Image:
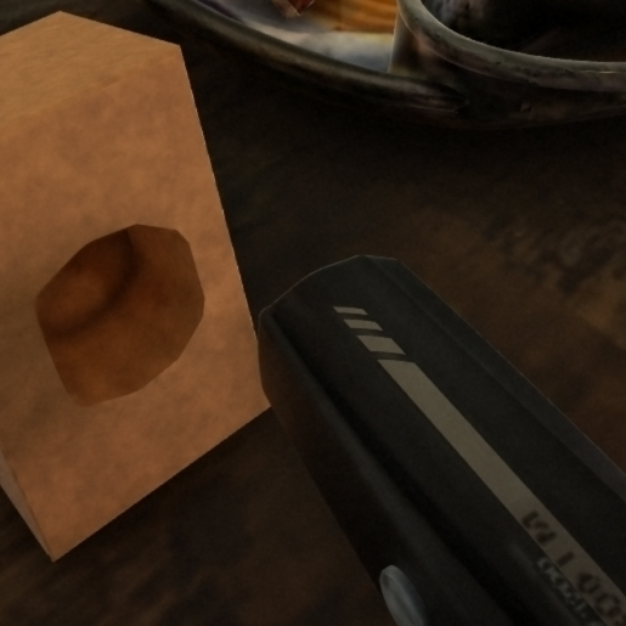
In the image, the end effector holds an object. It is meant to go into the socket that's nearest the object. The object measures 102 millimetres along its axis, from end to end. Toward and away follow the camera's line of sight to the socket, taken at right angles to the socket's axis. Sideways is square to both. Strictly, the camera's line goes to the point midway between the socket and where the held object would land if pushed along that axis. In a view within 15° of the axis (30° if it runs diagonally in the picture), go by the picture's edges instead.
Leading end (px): (318, 318)
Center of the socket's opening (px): (122, 315)
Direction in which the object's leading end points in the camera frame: [-0.46, -0.57, 0.68]
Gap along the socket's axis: 25 mm
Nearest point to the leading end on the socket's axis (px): (206, 383)
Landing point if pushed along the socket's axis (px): (225, 262)

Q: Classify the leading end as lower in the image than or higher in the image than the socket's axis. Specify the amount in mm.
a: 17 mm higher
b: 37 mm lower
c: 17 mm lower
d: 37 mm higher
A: a

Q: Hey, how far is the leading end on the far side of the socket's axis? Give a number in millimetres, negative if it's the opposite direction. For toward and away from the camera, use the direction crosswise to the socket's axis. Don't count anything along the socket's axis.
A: 12

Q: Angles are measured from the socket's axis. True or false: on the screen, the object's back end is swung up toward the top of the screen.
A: False

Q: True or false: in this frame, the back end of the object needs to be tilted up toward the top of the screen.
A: True
